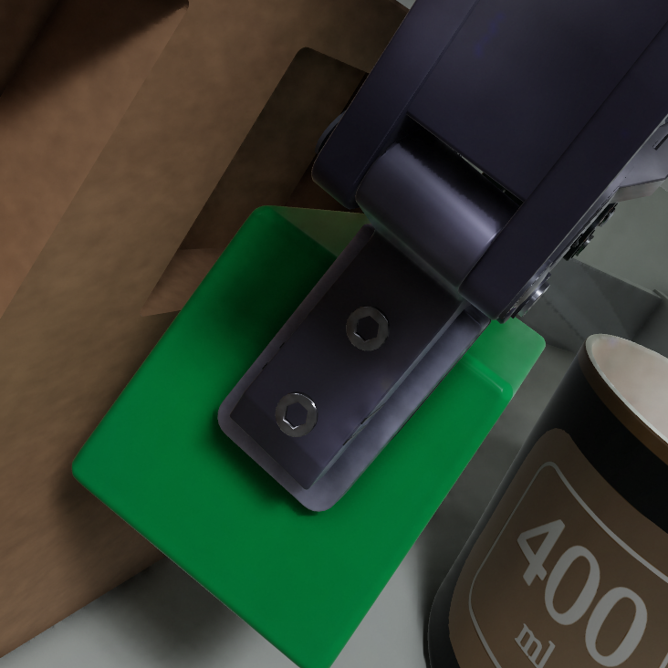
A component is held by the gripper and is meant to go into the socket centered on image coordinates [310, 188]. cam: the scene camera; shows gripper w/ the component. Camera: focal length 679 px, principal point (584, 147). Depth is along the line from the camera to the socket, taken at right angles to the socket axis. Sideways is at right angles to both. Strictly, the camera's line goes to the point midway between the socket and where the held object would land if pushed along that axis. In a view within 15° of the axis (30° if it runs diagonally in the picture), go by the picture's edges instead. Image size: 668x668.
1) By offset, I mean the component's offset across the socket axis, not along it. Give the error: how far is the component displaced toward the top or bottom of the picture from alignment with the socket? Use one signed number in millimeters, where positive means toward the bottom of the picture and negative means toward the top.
+24.9 mm
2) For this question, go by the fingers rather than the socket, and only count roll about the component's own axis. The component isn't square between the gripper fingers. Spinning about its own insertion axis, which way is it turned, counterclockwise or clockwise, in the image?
clockwise
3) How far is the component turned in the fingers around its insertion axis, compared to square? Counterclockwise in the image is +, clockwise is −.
-6.8°
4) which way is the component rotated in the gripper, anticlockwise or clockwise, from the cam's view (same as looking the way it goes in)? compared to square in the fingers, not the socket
clockwise
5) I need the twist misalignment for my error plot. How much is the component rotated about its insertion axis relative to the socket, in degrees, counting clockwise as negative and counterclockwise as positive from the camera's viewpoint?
-5.2°
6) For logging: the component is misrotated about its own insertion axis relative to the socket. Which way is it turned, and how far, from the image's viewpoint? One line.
clockwise 5.2 degrees
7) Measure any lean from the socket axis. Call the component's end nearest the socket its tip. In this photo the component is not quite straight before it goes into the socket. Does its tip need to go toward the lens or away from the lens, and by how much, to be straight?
Away from the lens, 6.1°
